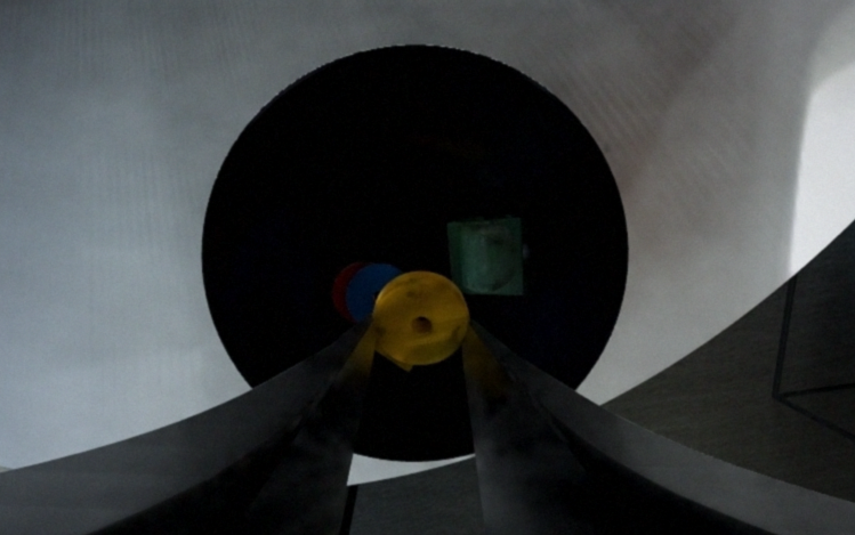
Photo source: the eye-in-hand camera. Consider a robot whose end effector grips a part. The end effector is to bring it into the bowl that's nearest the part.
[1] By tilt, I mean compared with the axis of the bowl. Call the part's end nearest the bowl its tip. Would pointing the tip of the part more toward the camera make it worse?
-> Yes
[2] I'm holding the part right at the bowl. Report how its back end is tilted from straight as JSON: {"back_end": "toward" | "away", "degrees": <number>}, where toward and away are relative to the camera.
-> {"back_end": "away", "degrees": 8.1}
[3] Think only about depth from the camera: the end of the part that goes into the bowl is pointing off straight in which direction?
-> Toward the camera
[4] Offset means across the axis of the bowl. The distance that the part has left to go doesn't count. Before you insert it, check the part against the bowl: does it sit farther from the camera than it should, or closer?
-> Farther
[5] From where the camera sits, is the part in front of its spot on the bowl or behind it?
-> behind
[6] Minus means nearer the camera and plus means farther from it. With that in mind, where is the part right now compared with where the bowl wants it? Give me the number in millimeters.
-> +10 mm
